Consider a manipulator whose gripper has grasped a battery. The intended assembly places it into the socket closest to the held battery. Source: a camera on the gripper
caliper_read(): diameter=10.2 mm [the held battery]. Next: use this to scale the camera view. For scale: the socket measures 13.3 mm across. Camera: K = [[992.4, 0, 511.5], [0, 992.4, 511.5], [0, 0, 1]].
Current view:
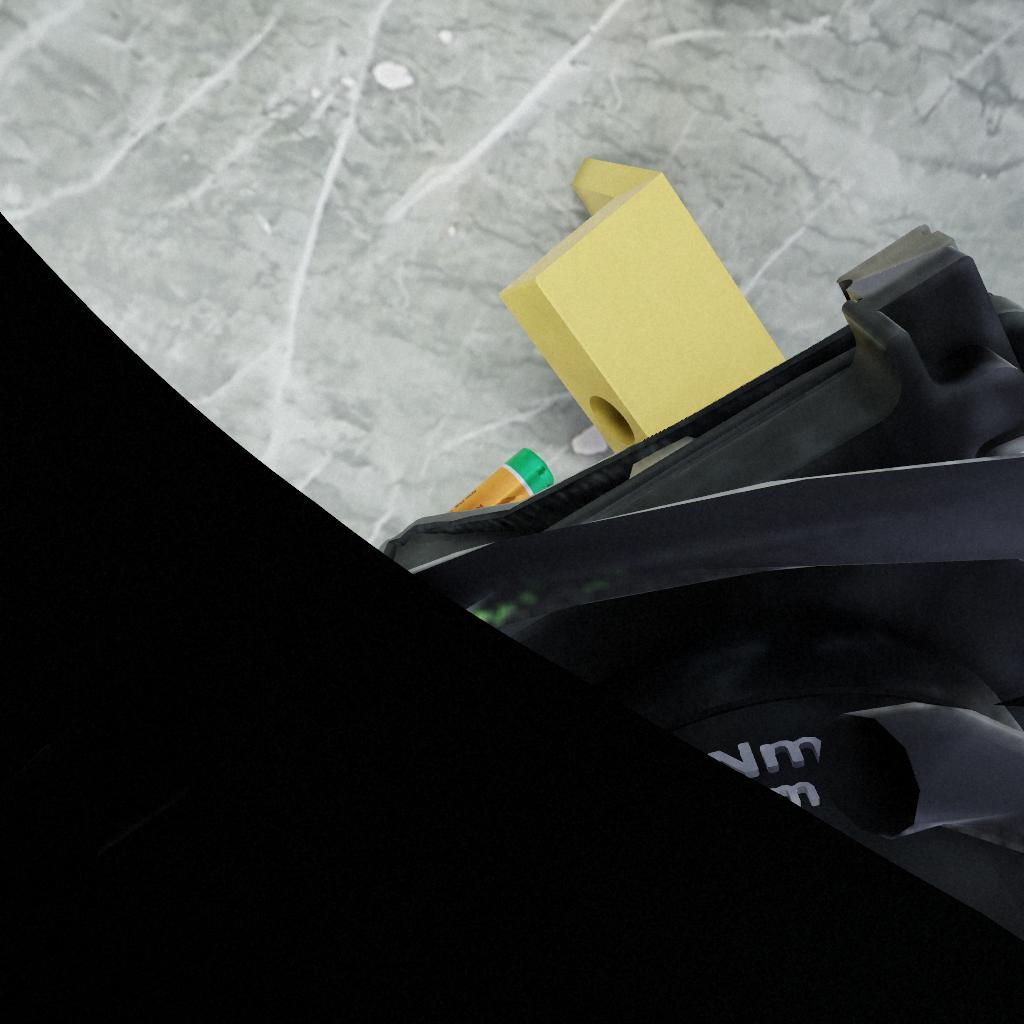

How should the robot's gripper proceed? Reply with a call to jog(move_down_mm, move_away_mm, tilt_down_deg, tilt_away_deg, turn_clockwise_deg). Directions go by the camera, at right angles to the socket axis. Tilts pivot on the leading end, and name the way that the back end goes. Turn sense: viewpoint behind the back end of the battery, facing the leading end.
jog(3.2, -3.0, 1, 0, 0)
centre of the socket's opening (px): (611, 420)
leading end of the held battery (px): (542, 461)
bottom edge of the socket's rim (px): (633, 444)
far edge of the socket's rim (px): (603, 427)
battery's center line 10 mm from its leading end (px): (507, 492)
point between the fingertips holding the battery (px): (462, 538)
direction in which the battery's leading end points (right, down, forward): [0.74, -0.64, 0.20]
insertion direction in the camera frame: [0.73, -0.65, 0.21]
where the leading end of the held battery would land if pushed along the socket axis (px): (598, 412)
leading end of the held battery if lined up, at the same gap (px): (556, 470)
